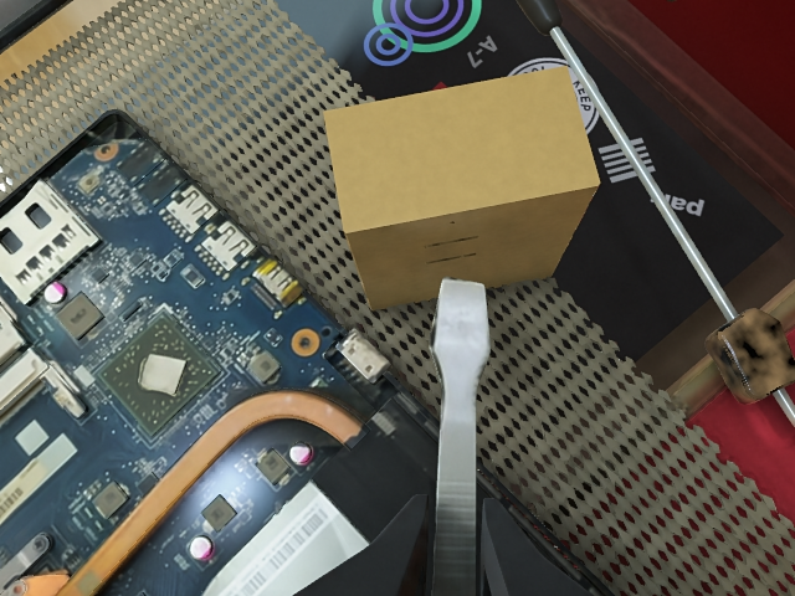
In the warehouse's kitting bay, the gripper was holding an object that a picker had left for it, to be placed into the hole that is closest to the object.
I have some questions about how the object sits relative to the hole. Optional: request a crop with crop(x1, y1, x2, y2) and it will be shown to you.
crop(270, 120, 620, 470)
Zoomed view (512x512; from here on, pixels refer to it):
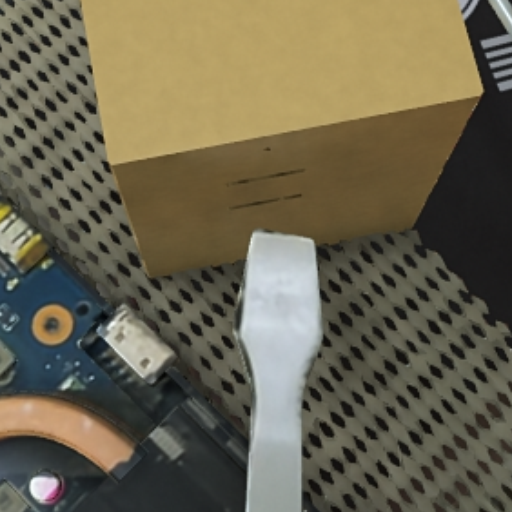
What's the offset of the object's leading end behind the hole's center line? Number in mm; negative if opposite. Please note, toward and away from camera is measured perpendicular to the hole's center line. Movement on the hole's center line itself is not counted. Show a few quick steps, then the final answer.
Leading end at (282,230), hole at (266,177)
Gap along the axis ≈ 10.6 mm
Pushed straight in, it lands at (269,169)
Its miss has a component of 7.3 px toward the viewer
Scale that way ≈ 2.07 px/mm
Offset = 7.3 / 2.07 = 3.5 mm
Answer: -3.5
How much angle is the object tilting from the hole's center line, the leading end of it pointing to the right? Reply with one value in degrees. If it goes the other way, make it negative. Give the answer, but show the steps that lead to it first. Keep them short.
Leading end at (282,230)
30 mm back along its center line: (277,418)
If it were straight, that would be at (322,415)
The difference has a component of 44.6 px to the left
At about 6.61 px/mm, that's 44.6 / 6.61 = 6.7 mm
Its rear end leans asin(6.7 / 30) = 13° that way, so its leading end points to the right
Answer: 13
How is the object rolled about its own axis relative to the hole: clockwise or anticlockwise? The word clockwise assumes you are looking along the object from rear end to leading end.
Clockwise
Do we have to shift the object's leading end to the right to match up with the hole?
No
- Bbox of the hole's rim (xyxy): [226, 168, 306, 186]
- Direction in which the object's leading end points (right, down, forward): [0.05, -0.96, 0.27]
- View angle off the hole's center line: 70°
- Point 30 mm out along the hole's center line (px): (303,352)
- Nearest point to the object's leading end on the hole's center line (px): (278,237)
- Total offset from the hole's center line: 3.6 mm
